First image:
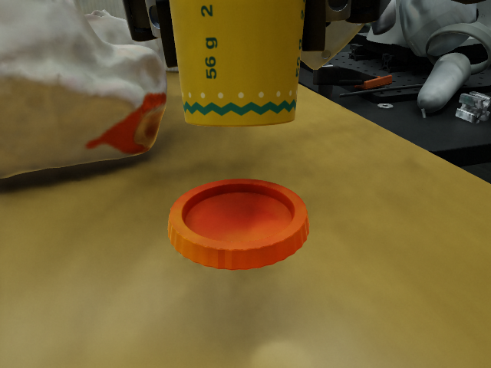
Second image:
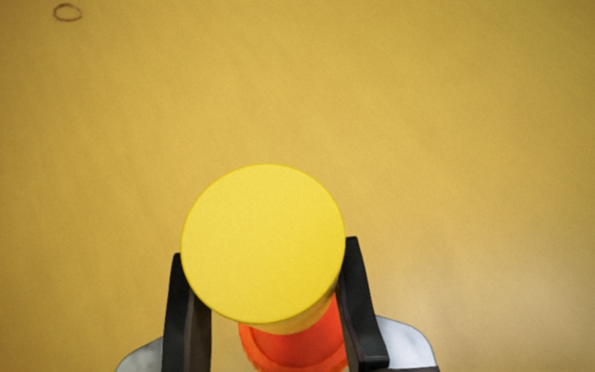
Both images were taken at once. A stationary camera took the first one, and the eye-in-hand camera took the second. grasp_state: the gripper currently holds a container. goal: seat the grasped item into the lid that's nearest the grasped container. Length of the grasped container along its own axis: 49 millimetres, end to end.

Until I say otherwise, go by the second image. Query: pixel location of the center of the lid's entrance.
(299, 315)
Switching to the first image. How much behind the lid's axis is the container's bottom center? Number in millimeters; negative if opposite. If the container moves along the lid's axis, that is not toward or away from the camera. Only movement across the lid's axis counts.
1
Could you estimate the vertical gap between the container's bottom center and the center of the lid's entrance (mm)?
32 mm
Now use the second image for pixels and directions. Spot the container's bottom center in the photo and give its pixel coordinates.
(283, 282)
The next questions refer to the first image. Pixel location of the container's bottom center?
(240, 120)
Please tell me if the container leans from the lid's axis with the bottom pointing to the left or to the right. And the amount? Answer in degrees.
left, 0.4 degrees
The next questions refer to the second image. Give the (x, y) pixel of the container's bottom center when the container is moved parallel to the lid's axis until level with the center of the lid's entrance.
(295, 317)
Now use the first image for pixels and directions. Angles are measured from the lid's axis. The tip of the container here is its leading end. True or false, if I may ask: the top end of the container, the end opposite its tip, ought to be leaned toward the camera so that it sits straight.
True
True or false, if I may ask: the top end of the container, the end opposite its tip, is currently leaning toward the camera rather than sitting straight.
False
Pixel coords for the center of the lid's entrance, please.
(238, 208)
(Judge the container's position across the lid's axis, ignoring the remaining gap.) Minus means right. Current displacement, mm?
-1 mm
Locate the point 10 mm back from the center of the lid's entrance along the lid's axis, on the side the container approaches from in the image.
(237, 183)
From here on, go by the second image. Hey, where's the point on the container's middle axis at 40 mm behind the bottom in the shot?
(266, 248)
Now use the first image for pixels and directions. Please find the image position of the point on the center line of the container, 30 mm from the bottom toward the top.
(238, 19)
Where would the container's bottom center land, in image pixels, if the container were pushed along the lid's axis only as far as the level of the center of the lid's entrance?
(242, 207)
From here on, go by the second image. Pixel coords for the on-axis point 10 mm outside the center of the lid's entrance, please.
(295, 304)
